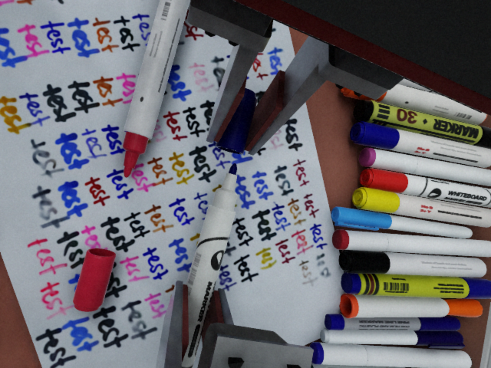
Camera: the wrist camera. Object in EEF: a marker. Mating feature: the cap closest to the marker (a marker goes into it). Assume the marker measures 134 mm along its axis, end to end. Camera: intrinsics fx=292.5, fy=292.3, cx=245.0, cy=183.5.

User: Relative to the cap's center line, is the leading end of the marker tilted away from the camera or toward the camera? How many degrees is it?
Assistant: 2° away

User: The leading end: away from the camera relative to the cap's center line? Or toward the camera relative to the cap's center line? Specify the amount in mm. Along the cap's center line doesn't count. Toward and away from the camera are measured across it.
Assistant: Can't tell exactly from this view: somewhere between 9.0 mm toward and 12.0 mm away. I'd look again from closer, or from another side.

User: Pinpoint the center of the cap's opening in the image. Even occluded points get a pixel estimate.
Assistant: (229, 150)

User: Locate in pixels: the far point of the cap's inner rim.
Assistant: (229, 151)

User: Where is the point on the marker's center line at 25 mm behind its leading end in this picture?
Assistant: (223, 205)

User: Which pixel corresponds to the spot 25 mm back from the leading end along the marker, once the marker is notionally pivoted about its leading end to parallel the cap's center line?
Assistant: (223, 205)

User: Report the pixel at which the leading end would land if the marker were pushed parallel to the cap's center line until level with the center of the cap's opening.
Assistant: (237, 153)
